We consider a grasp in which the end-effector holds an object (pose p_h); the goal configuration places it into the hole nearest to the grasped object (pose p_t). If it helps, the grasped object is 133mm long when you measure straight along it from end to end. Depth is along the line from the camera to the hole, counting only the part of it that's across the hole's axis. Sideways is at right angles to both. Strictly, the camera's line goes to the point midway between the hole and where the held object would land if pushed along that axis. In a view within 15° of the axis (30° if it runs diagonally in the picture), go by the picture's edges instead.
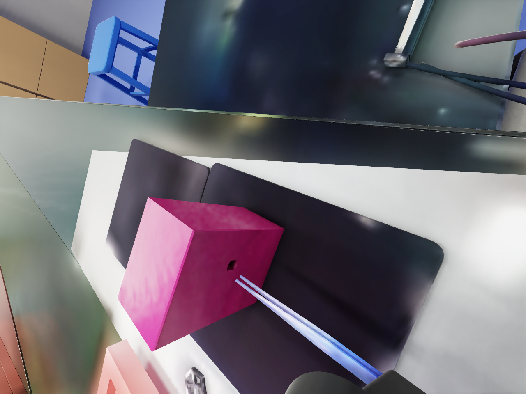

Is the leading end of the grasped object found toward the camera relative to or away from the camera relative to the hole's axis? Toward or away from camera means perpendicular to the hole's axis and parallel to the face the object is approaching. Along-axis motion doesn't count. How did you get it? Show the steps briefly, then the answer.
Leading end at x=238, y=278, hole at x=232, y=265
Gap along the axis ≈ 9.7 mm
Pushed straight in, it lands at x=225, y=268
Its miss has a component of 4.0 px toward the camera
Scale that way ≈ 1.0 px/mm
Offset = 4.0 / 1.0 = 4.0 mm
Final answer: Toward
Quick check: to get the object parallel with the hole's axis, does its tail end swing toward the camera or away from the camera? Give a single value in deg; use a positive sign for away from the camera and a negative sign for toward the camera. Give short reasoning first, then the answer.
If it were straight, the object would be seen about 61° from end-on
It's seen about 70° from end-on
Its tail end leans 70 - 61 = 9° away from the camera, so its leading end points toward the camera
Final answer: -9
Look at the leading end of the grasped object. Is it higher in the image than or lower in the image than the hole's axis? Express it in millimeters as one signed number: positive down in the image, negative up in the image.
+3.4
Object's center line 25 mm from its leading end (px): x=279, y=309
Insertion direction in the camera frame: [-0.75, -0.34, 0.56]
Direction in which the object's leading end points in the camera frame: [-0.81, -0.42, 0.42]
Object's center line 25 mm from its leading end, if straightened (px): x=276, y=308
